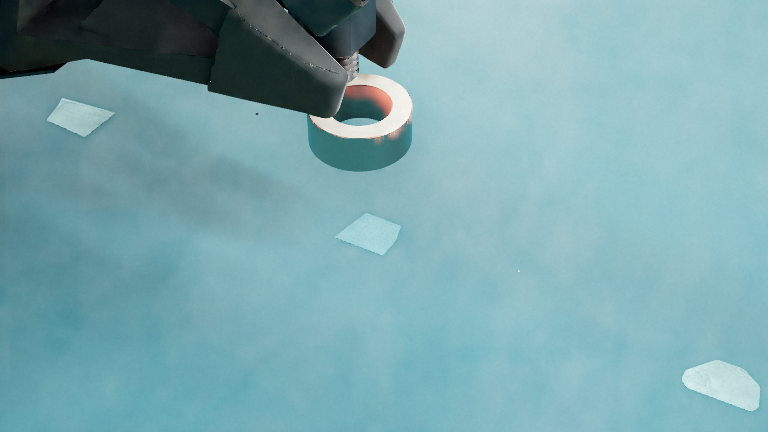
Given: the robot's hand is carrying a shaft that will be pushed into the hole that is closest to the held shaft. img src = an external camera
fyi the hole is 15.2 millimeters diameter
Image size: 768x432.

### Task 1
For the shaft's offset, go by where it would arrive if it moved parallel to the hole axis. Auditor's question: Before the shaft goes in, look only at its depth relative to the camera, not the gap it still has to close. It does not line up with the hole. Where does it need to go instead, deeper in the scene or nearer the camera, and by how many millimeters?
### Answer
Nearer the camera, 5.3 mm
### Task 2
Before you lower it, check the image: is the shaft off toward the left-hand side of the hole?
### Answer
Yes
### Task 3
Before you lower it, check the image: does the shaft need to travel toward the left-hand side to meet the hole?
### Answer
No
